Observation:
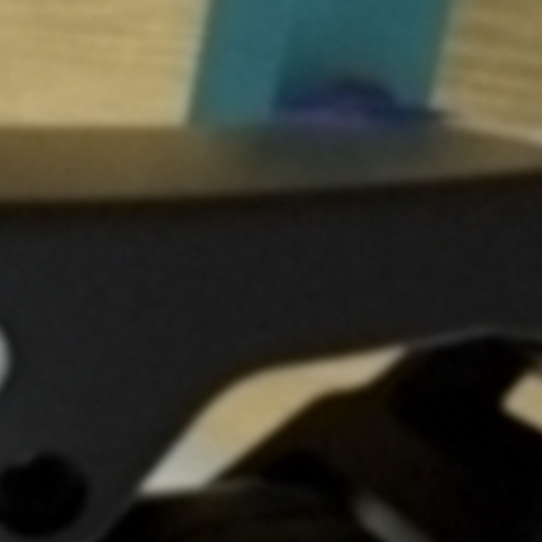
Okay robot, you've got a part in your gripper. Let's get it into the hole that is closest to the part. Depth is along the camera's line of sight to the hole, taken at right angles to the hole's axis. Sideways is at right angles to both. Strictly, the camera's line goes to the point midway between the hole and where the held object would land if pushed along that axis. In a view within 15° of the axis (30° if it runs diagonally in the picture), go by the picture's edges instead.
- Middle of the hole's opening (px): x=352, y=135
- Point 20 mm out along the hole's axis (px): x=403, y=163
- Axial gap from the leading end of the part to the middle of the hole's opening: 1.7 mm
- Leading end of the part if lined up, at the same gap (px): x=356, y=137
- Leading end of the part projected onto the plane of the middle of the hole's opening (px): x=292, y=132
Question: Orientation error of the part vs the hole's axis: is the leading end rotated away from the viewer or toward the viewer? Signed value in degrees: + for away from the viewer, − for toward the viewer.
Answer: -2
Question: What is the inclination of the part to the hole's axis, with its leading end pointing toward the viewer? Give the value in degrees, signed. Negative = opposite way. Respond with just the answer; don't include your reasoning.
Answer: 2
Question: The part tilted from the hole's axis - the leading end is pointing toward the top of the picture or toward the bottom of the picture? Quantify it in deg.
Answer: 9° down
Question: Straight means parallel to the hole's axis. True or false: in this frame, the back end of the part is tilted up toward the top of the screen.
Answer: True
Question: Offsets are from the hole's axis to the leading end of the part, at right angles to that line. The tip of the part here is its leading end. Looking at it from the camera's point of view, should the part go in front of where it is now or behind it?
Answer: behind
